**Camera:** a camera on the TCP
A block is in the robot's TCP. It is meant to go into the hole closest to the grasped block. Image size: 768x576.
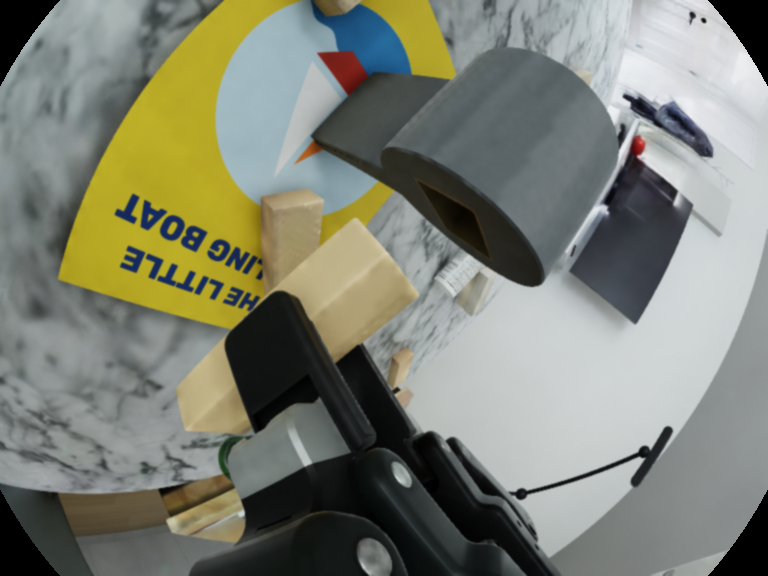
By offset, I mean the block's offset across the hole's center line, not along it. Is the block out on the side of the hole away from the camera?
No
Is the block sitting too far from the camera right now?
No
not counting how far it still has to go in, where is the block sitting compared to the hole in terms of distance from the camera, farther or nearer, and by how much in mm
nearer, 6 mm
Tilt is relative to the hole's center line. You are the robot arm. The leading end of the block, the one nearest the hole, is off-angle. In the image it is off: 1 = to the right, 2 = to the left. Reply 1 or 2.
1
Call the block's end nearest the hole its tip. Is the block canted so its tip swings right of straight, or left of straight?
Right
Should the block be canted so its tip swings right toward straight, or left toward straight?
Left
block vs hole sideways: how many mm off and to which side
8 mm, left
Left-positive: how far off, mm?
8 mm
